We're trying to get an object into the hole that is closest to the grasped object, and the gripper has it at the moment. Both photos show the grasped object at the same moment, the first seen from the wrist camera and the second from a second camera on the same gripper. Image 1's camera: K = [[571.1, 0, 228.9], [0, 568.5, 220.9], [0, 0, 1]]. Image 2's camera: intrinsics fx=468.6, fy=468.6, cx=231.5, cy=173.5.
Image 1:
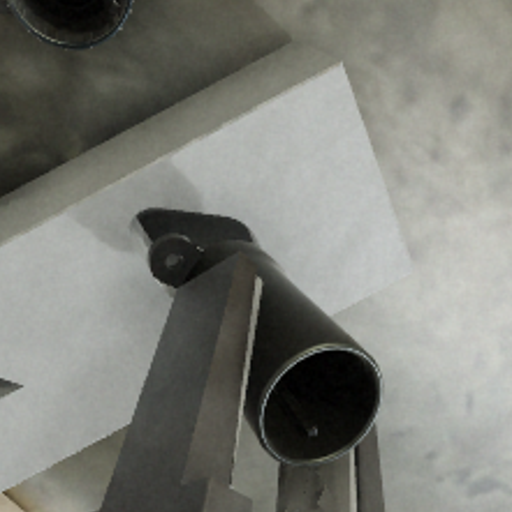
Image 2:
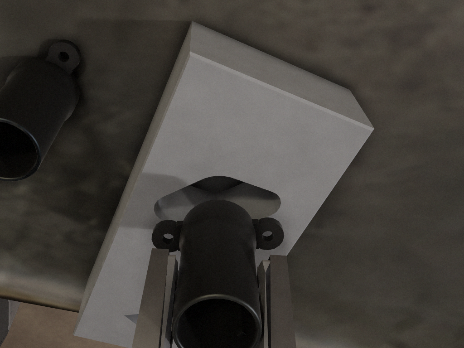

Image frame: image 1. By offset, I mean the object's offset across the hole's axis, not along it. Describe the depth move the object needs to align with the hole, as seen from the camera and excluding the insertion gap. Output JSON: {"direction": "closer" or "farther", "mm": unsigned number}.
{"direction": "farther", "mm": 1}
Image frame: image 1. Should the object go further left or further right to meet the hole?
left
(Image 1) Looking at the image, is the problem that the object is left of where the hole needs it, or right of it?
It's right of it.
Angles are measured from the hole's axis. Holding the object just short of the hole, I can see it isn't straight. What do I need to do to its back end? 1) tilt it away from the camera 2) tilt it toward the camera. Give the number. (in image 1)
1
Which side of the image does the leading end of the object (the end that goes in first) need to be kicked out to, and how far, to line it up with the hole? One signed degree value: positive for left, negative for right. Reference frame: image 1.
-8°
